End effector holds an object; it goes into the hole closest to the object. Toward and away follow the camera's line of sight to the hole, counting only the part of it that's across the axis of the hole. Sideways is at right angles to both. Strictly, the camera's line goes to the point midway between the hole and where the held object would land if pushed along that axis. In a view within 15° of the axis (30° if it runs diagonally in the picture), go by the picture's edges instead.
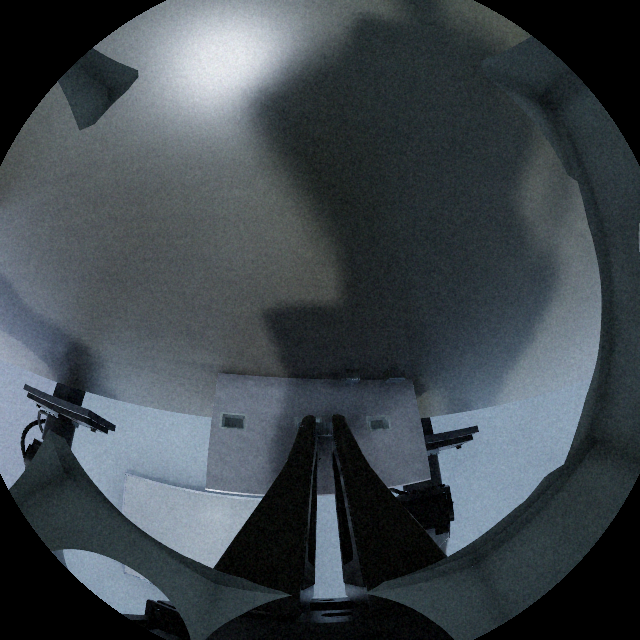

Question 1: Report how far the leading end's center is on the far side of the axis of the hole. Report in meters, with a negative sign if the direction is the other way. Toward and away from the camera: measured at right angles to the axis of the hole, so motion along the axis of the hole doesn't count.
-0.002

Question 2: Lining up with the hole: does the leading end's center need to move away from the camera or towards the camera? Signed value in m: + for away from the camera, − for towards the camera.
0.002

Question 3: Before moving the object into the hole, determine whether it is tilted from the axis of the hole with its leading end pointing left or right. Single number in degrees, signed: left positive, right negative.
-1

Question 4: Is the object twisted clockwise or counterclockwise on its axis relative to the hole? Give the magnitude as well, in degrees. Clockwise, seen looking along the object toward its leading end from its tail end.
clockwise, 2°

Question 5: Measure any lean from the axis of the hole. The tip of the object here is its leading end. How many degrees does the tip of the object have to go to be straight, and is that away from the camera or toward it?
16°, toward the camera

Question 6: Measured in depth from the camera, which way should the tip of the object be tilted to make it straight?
Toward the camera

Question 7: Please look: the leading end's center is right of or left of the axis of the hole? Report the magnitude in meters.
right, 0.007 m

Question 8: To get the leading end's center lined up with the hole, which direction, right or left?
left

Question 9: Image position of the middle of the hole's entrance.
[308, 425]

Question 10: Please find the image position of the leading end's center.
[323, 429]

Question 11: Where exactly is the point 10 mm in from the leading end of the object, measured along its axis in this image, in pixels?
[323, 429]

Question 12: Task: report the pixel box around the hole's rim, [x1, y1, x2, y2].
[297, 418, 320, 431]

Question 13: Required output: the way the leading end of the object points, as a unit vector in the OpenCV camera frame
[0.00, 0.44, 0.90]

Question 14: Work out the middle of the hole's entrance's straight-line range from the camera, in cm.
12.9 cm

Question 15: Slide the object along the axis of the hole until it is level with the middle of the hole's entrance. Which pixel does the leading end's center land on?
[318, 436]

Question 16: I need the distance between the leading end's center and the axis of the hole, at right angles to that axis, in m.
0.008 m
